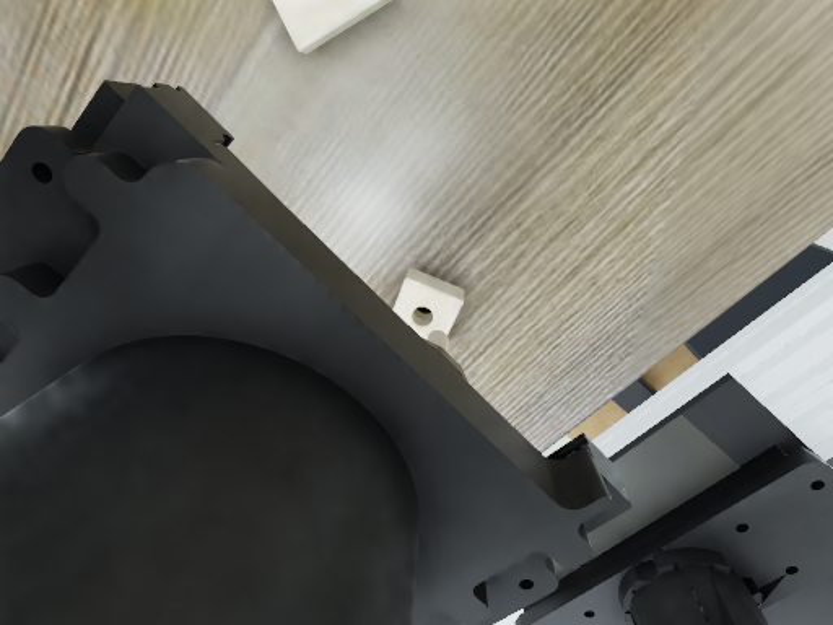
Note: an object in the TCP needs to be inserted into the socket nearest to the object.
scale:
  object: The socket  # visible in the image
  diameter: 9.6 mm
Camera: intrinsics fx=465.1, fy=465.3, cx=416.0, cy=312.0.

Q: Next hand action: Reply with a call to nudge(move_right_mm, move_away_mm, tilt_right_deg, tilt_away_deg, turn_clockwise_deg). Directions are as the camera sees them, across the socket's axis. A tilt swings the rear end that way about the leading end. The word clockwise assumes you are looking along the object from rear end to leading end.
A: nudge(-8.7, 2.3, -2, 2, 0)
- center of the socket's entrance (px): (422, 316)
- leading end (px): (437, 339)
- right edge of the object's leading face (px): (448, 341)
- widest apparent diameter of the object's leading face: 21 px
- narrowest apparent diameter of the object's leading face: 19 px
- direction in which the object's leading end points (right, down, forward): [0.08, -0.36, 0.93]
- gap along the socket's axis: 24 mm
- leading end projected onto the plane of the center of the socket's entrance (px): (441, 316)
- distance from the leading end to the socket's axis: 9 mm
